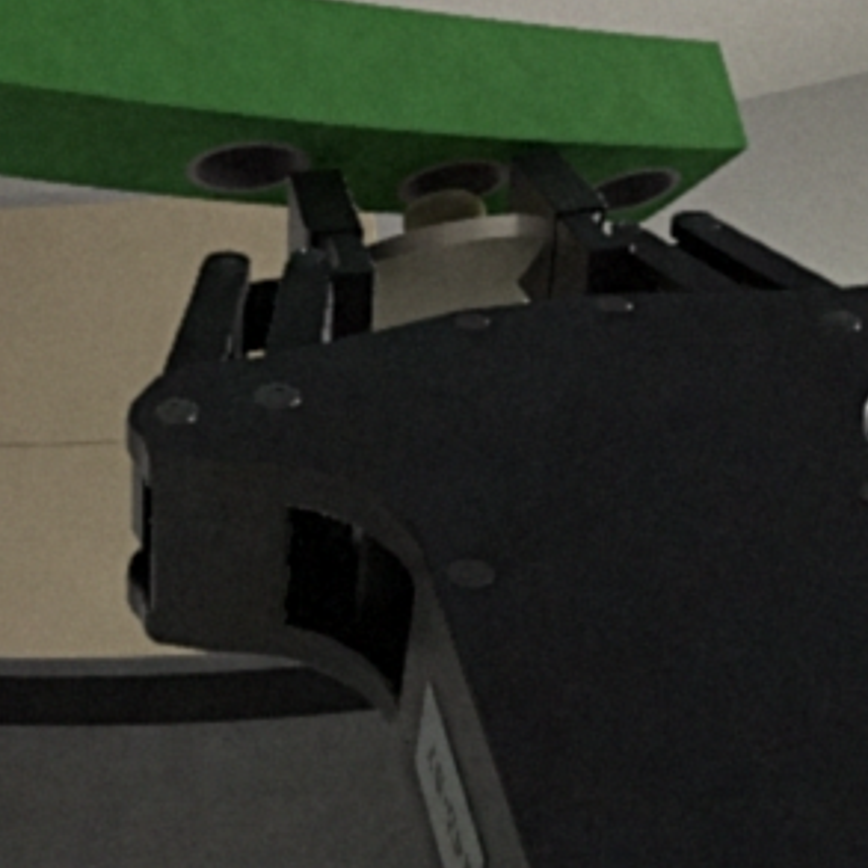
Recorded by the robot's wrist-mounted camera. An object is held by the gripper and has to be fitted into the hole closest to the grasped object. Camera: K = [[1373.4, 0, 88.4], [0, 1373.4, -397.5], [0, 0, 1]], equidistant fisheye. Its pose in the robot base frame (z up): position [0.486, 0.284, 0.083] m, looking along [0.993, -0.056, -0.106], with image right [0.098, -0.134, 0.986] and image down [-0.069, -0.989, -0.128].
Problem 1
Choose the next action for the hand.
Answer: Shift the object 2.2 mm right and 1.9 mm to the far side. Then slide it straight in.

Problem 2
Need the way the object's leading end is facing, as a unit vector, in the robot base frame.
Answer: [0.78, 0.62, 0.00]

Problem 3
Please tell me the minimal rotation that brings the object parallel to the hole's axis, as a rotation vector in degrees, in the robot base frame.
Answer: [0, 0, 0]

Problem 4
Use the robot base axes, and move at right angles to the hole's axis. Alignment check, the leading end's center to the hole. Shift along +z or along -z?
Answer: +z
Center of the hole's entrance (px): (453, 184)
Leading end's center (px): (440, 197)
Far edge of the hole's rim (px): (456, 201)
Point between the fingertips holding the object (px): (426, 225)
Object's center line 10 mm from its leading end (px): (449, 258)
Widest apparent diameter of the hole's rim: 100 px
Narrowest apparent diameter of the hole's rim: 37 px
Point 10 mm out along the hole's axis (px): (462, 243)
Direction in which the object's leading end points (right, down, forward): [-0.01, -0.67, 0.74]
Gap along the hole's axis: 2.6 mm
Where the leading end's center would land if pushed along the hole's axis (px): (438, 182)
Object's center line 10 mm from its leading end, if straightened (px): (449, 258)
